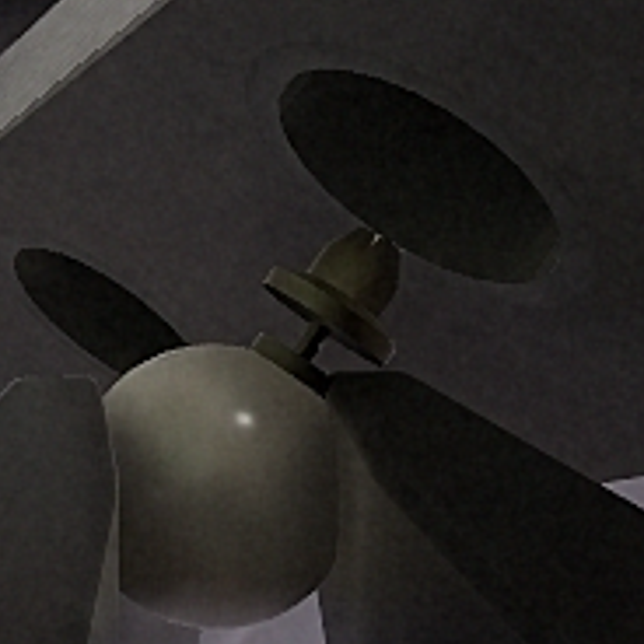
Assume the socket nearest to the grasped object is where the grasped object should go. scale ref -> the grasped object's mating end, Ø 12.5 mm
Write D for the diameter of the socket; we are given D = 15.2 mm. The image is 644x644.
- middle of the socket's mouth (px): (415,178)
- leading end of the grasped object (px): (383,237)
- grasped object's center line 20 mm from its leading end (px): (139,593)
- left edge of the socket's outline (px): (280,89)
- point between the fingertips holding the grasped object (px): (182,481)
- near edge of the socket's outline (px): (457,116)
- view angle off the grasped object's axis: 82 degrees
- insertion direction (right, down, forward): [0.59, -0.73, 0.35]
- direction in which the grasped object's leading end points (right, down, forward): [0.57, -0.81, 0.08]
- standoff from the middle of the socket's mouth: 3.5 mm
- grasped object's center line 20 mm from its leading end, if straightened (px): (146,582)
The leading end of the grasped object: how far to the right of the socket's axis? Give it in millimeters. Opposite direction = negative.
0.3
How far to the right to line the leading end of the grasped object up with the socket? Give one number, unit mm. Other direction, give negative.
-0.3
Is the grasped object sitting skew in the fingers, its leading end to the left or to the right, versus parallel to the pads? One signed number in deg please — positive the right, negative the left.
36
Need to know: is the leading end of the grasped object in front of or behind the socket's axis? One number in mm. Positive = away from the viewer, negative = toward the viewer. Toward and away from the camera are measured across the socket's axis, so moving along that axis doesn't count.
0.0
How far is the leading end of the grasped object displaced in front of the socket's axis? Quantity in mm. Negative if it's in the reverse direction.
0.0
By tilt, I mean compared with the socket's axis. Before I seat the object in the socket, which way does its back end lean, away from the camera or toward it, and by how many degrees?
Away from the camera, by 17 degrees.
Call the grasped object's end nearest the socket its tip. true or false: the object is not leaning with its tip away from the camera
true
